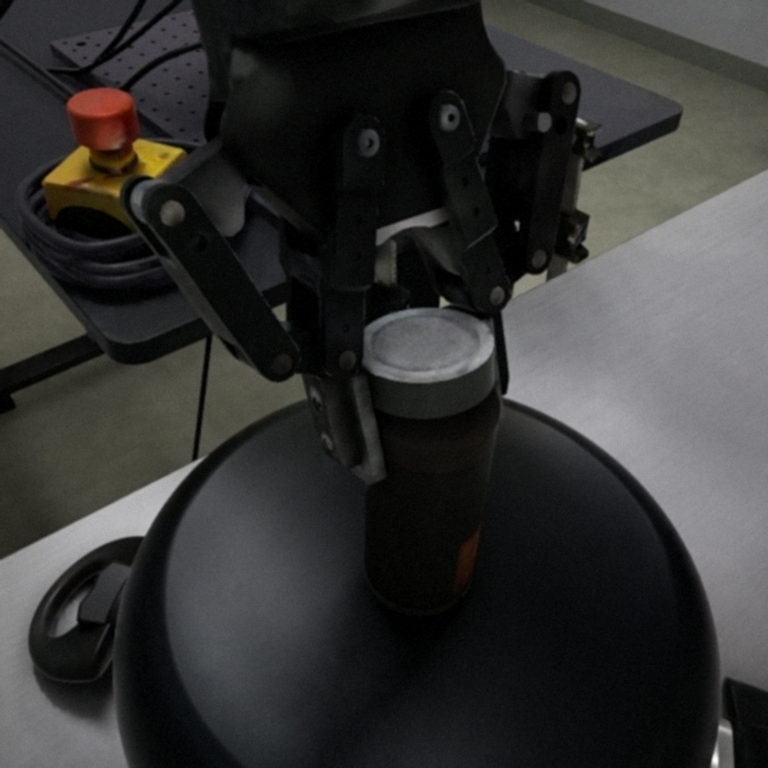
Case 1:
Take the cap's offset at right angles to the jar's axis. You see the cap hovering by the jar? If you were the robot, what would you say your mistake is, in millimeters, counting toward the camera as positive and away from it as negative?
-3 mm
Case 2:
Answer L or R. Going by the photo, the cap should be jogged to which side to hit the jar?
R
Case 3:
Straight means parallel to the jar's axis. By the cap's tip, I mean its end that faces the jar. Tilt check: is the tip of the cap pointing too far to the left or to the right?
right
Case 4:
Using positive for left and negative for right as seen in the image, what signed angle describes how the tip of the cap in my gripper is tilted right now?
-7°
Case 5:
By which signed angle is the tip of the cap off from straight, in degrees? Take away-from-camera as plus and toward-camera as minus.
-8°
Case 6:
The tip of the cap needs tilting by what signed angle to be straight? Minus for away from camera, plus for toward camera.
-8°
